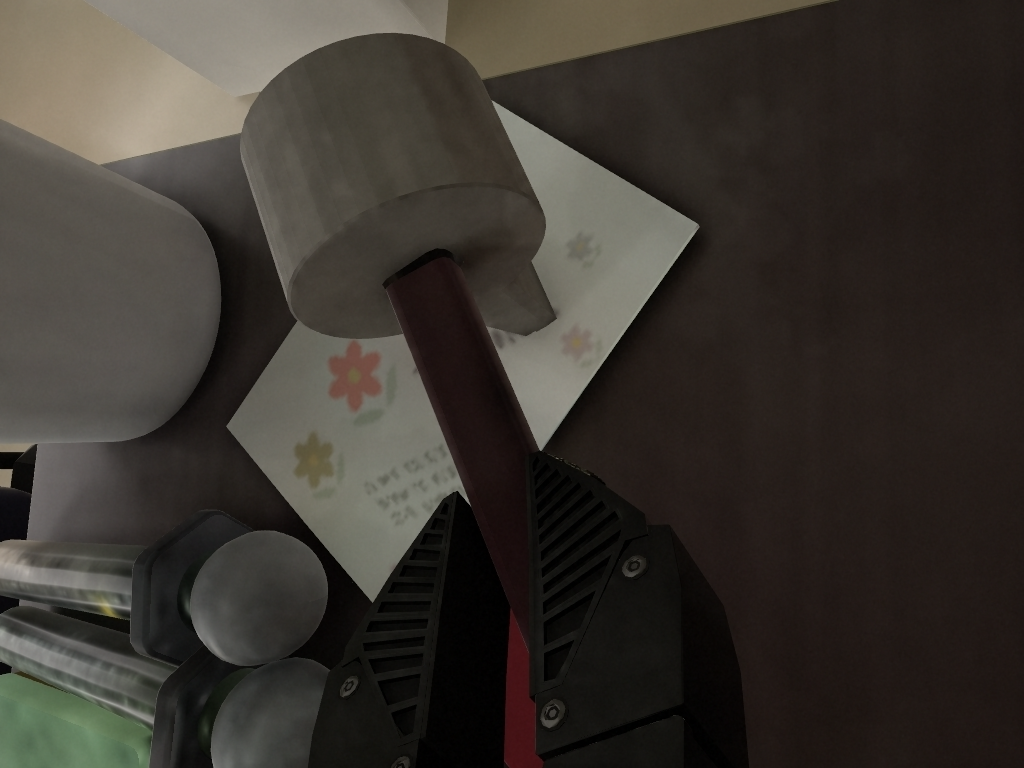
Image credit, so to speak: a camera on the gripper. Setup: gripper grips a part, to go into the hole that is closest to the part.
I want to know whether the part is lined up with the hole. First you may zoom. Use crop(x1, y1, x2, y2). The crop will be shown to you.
crop(290, 140, 680, 530)
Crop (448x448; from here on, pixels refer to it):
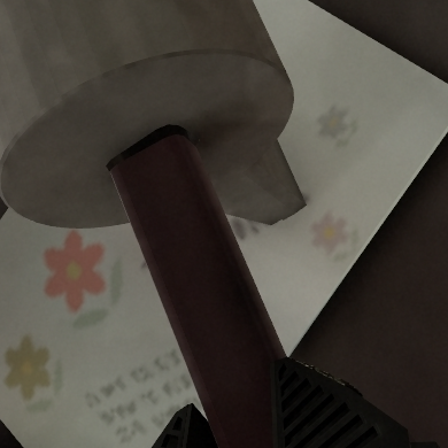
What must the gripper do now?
Roll the part 9 deg counterclockwise, as seen from its tail end. Then push it straight in.
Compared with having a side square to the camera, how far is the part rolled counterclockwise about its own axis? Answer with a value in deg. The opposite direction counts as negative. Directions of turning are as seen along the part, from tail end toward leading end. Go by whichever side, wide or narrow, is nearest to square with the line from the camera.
15
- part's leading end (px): (154, 161)
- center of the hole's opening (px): (153, 153)
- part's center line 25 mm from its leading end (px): (190, 249)
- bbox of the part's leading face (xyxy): [110, 134, 196, 185]
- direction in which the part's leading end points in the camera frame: [-0.38, -0.89, 0.25]
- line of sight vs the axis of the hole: 62 deg
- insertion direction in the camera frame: [-0.37, -0.89, 0.28]
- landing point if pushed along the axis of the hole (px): (151, 153)
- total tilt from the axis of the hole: 2 deg
